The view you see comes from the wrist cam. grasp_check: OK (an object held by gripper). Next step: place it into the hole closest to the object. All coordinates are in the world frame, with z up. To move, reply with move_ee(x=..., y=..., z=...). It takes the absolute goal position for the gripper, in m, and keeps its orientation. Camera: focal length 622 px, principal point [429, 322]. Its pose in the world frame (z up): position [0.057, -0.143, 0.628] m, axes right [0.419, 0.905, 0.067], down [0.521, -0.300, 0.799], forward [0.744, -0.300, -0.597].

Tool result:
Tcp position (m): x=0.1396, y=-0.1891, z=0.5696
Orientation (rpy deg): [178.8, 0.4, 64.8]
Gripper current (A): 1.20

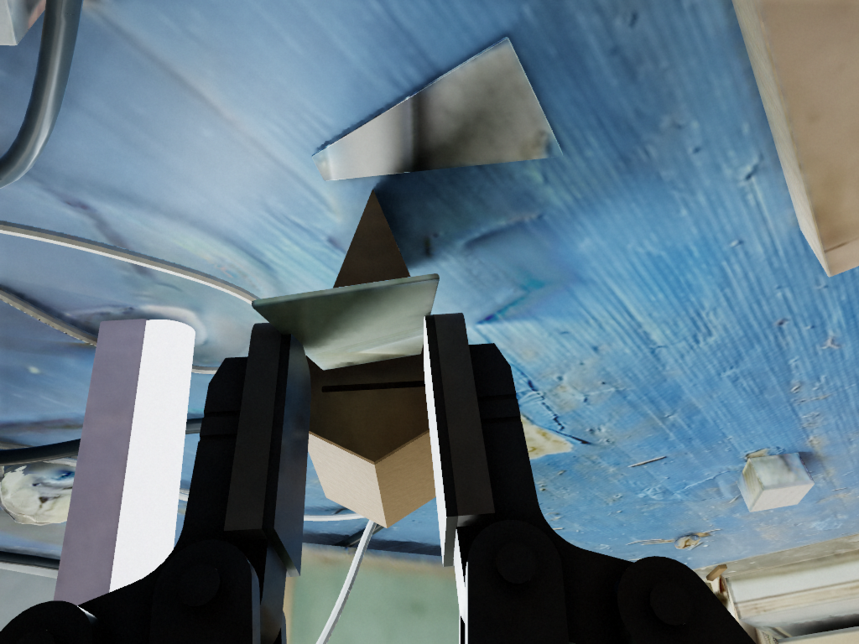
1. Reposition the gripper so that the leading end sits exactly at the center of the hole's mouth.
move_ee(x=0.1444, y=-0.1913, z=0.5738)
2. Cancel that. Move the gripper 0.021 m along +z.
move_ee(x=0.1396, y=-0.1891, z=0.5906)
